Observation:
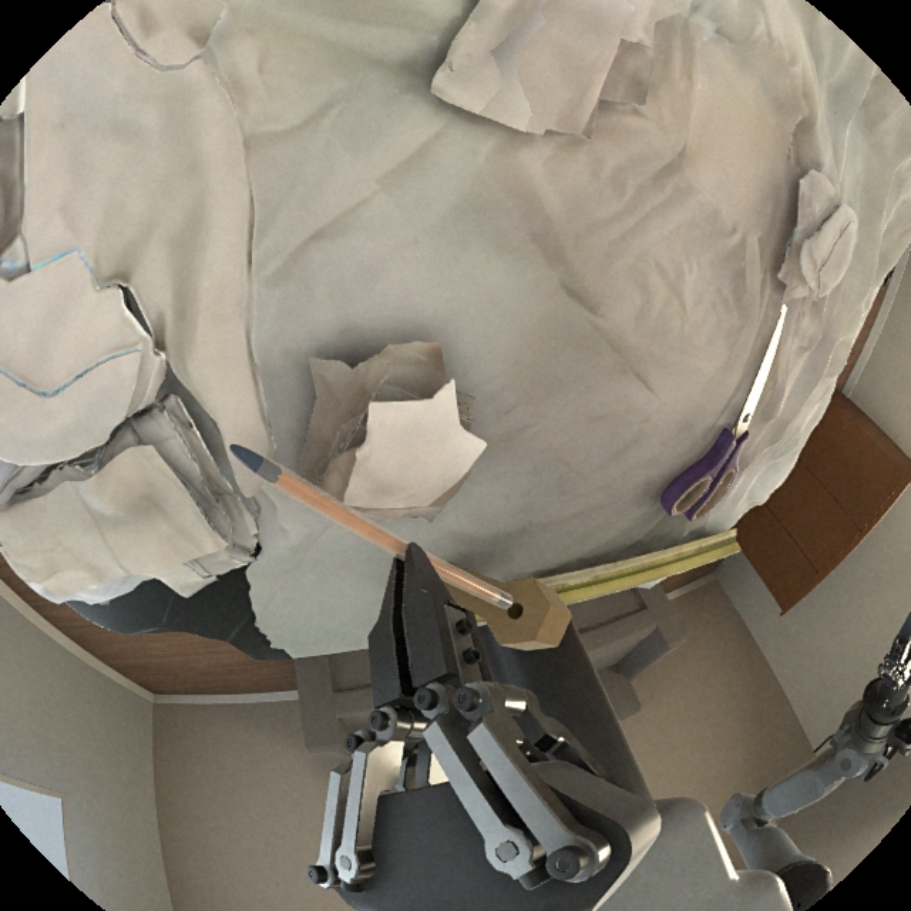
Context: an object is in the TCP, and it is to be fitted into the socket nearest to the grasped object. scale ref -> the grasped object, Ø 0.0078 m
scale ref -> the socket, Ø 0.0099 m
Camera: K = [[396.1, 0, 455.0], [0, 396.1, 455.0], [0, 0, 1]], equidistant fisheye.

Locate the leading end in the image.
[507, 601]
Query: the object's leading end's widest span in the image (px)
16
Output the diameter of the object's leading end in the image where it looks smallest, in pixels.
12
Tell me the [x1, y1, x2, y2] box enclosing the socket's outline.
[507, 602, 523, 619]
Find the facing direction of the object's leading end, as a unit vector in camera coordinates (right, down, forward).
[0.65, 0.52, 0.55]
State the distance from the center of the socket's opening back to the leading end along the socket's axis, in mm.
26.2
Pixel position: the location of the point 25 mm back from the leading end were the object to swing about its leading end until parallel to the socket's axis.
[480, 590]
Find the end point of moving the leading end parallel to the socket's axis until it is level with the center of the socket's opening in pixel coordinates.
[529, 611]
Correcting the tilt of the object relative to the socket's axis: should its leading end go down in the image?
No
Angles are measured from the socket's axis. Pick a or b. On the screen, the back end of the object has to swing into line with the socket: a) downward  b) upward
a
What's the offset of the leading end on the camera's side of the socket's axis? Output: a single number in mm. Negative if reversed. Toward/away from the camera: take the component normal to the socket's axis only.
8.4
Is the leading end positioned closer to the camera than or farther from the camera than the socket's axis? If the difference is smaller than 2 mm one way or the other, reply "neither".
Closer
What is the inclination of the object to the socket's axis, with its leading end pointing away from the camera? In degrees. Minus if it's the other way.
-8
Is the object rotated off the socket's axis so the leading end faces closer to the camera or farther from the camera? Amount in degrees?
8° closer
